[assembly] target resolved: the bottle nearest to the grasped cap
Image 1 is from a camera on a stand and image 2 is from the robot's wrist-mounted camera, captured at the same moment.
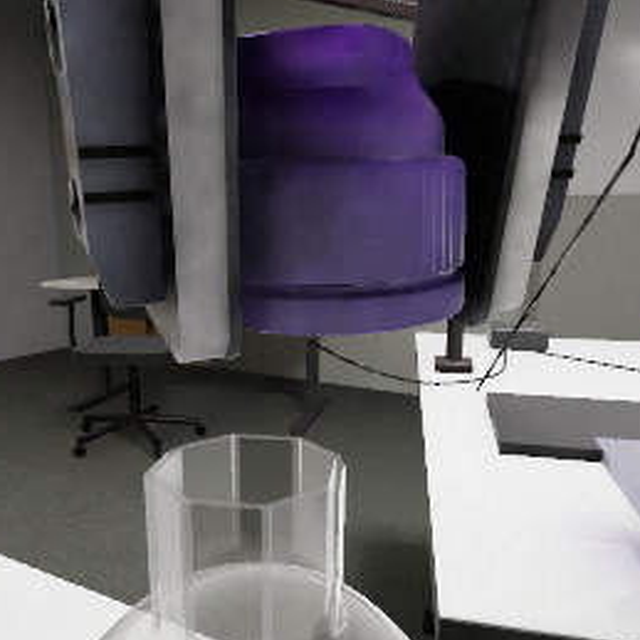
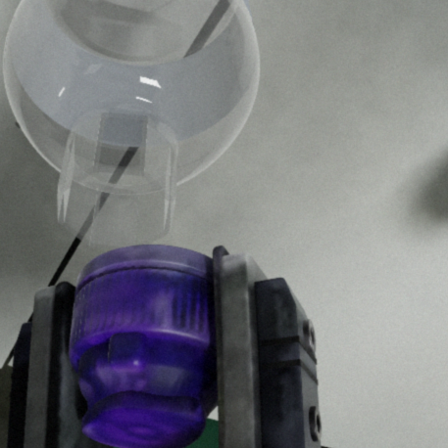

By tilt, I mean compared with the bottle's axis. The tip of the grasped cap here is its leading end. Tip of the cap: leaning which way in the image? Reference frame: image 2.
Right
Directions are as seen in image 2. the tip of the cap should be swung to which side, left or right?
left
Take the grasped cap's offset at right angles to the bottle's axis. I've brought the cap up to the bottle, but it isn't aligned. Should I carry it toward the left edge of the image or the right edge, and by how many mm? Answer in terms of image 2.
The left edge, 10.4 mm
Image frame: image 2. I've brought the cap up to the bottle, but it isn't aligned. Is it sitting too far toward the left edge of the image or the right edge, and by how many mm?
The right edge, 10.4 mm
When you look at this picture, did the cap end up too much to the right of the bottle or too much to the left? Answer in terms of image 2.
right
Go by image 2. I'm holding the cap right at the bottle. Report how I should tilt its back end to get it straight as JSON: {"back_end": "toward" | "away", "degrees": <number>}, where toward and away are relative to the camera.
{"back_end": "toward", "degrees": 5}
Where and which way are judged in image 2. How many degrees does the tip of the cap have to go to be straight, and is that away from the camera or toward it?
5°, away from the camera
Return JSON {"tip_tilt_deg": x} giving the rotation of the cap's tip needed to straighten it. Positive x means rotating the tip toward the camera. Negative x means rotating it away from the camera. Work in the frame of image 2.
{"tip_tilt_deg": -5}
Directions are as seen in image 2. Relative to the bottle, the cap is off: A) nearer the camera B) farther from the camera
A
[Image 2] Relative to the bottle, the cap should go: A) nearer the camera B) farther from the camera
B
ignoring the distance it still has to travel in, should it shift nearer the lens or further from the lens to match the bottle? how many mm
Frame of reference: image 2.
further from the lens, 1.0 mm
